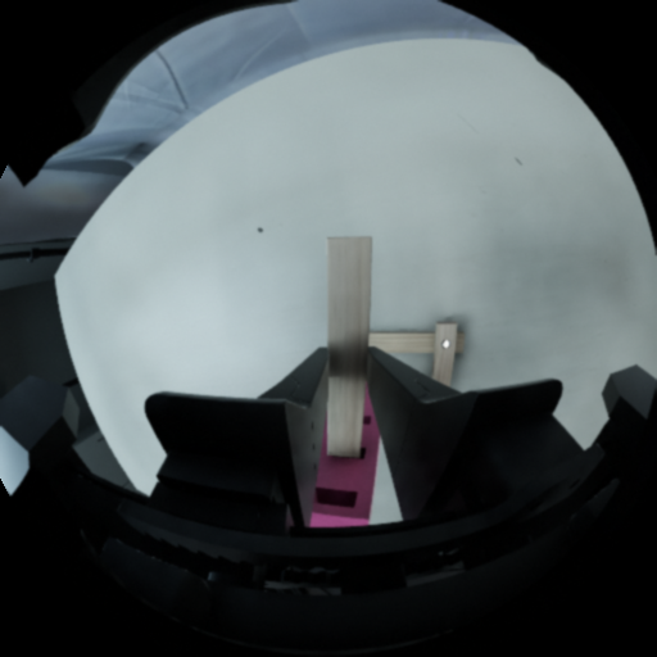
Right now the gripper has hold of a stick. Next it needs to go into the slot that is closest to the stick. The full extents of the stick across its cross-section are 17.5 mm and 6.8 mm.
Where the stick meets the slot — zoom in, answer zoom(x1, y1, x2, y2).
zoom(260, 350, 410, 500)
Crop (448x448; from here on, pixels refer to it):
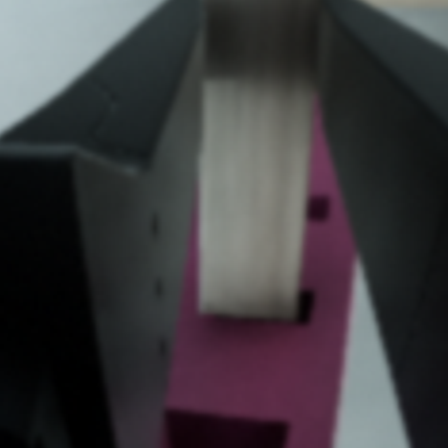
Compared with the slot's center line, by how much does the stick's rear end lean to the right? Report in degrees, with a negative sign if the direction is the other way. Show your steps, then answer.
Leading end at (249, 306)
50 mm back along its center line: (258, 75)
If it were straight, that would be at (235, 66)
The difference has a component of 22.3 px to the right
At about 6.47 px/mm, that's 22.3 / 6.47 = 3.4 mm
Its rear end leans asin(3.4 / 50) = 4° that way, so its leading end points to the left
So: 4
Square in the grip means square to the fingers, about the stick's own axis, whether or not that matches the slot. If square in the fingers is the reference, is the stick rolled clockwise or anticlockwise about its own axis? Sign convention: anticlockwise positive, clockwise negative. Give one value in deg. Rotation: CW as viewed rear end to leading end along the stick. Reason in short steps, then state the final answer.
Across its leading end, its midline runs from (202, 304) to (296, 308)
Square in the fingers, that would run from (202, 308) to (296, 305)
So it's rolled about 7° clockwise
So: -7
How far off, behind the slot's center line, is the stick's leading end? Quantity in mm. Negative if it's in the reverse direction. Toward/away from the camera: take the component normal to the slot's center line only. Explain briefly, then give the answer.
Leading end at (249, 306), slot at (258, 303)
Gap along the axis ≈ 1.1 mm
Pushed straight in, it lands at (249, 311)
Its miss has a component of 7.1 px toward the viewer
Scale that way ≈ 3.4 px/mm
Offset = 7.1 / 3.4 = 2.1 mm
So: -2.1
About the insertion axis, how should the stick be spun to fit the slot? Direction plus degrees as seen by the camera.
CW 8°
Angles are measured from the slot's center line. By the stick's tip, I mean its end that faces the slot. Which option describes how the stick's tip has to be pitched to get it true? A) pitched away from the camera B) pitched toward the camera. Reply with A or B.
B
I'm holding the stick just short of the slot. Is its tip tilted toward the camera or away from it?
Away from the camera.
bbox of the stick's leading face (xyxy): [200, 292, 296, 321]
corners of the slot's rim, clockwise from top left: (210, 282), (315, 290), (309, 324), (198, 315)
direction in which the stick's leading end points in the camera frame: [0.00, 0.96, 0.29]
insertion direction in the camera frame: [0.07, 0.97, 0.22]
